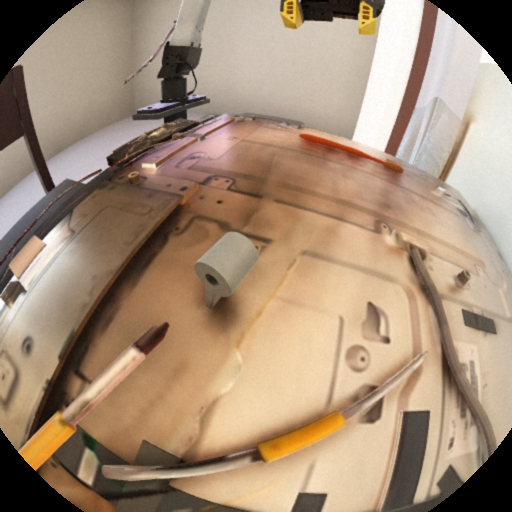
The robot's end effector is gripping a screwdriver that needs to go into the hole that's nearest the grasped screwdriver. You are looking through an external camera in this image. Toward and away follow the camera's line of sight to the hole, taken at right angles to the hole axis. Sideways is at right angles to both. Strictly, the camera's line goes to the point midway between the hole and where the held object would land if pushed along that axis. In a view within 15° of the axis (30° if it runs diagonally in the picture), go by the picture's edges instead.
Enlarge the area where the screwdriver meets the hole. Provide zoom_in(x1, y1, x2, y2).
zoom_in(80, 230, 260, 410)
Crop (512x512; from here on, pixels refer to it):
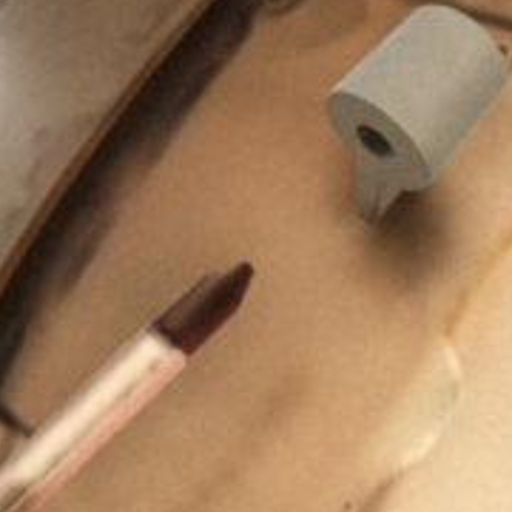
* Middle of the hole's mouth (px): x=375, y=143
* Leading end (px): x=248, y=266
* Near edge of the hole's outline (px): x=382, y=135
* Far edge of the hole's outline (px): x=368, y=150
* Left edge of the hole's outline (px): x=357, y=126
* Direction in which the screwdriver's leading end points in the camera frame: [0.49, -0.49, 0.72]
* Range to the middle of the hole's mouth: 8.2 cm
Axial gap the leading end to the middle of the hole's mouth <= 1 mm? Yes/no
No
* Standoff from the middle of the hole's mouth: 23.9 mm
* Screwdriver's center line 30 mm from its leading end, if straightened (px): x=88, y=450
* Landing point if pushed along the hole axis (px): x=372, y=131
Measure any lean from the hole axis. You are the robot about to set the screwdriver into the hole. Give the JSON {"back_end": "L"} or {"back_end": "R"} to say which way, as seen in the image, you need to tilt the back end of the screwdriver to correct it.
{"back_end": "R"}
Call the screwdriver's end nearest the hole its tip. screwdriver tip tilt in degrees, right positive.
4.4
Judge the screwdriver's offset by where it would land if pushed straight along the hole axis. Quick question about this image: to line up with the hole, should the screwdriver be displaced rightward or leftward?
It should be displaced rightward.
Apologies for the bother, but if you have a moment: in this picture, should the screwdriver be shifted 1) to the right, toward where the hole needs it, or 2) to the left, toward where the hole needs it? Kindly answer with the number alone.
1
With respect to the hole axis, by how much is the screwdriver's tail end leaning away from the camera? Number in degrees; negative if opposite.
-9.2
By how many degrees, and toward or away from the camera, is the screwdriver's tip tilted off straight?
9.2 degrees, away from the camera.
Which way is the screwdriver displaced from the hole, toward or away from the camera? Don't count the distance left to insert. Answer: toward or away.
toward
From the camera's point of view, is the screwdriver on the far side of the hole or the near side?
The near side
